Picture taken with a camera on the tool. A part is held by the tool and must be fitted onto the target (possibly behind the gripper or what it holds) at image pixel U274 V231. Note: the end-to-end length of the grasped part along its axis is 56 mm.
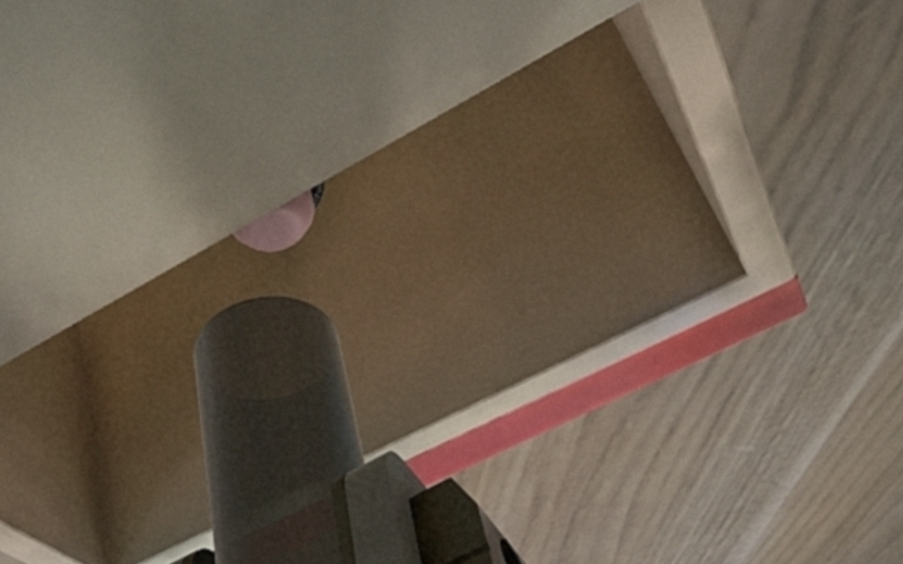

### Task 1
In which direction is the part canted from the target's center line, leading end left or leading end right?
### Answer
right
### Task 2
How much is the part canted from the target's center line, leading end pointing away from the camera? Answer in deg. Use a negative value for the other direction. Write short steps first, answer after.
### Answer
If it were straight, the part would be seen about 52° from end-on
It's seen about 45° from end-on
Its tail end leans 52 - 45 = 7° closer to the camera, so its leading end points farther from the camera
=> 7
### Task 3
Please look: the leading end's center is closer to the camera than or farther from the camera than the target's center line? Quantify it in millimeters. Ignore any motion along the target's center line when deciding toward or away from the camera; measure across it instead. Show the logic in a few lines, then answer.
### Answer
Leading end at (267, 350), target at (274, 231)
Gap along the axis ≈ 13.7 mm
Pushed straight on, it lands at (250, 271)
Its miss has a component of 34.9 px farther from the camera
Scale that way ≈ 5.26 px/mm
Offset = 34.9 / 5.26 = 6.6 mm
=> 6.6 mm farther
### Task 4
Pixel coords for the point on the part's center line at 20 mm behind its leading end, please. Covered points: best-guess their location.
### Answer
(286, 470)
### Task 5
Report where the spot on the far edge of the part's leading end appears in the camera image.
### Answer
(278, 399)
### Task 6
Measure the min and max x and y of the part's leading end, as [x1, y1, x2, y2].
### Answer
[193, 295, 339, 401]
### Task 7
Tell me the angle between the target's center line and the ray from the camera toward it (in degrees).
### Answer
46
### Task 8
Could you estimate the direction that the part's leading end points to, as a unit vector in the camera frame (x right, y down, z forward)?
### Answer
[-0.16, -0.74, 0.66]
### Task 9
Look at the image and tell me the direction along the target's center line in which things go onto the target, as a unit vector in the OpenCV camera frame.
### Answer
[-0.20, -0.80, 0.56]
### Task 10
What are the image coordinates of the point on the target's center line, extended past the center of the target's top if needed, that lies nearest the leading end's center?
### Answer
(293, 310)
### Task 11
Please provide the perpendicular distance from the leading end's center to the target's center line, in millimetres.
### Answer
7.9
